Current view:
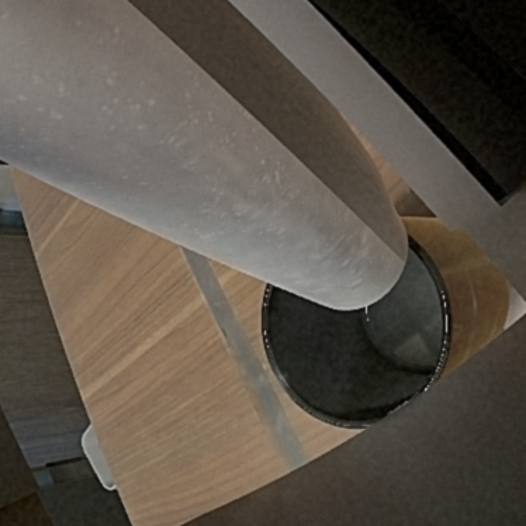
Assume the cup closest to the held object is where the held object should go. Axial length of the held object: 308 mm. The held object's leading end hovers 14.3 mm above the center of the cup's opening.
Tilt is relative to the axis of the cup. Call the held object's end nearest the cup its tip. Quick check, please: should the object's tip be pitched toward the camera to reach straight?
Yes
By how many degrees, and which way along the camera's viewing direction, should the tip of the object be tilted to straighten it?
14.3° toward the camera
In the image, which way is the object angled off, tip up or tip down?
Tip down
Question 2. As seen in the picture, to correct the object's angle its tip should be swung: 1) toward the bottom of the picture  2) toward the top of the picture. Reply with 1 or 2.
2
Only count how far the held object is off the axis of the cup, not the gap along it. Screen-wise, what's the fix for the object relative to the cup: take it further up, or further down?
Take it further down on the screen.
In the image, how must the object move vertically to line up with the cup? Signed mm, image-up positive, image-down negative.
-29 mm
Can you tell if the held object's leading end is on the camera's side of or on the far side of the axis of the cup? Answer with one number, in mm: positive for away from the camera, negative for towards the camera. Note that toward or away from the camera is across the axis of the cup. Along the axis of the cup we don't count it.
-15
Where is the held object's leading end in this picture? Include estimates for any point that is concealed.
(350, 251)
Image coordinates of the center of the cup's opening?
(346, 325)
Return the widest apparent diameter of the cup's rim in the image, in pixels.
200 px
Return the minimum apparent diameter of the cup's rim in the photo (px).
176 px
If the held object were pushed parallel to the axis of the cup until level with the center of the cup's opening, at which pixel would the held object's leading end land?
(367, 249)
